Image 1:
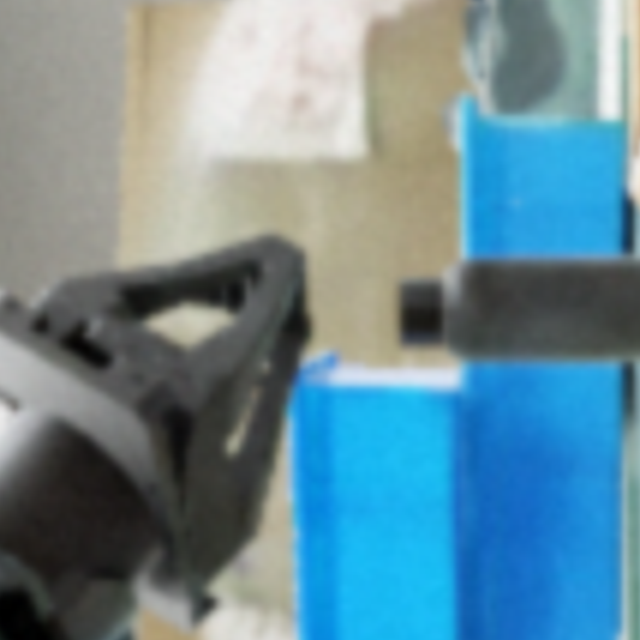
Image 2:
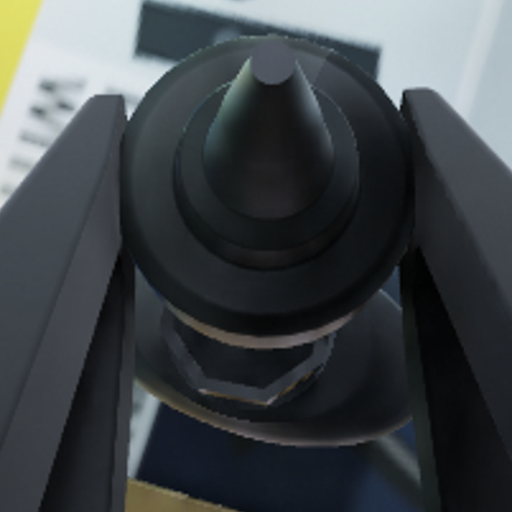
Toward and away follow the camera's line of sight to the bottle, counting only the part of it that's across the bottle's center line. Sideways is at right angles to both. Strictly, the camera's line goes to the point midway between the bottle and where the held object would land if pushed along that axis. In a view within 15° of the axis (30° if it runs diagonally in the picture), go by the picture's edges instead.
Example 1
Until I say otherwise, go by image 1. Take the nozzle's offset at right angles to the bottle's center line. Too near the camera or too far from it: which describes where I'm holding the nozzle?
Too far from it.
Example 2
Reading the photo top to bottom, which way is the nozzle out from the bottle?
Toward the top
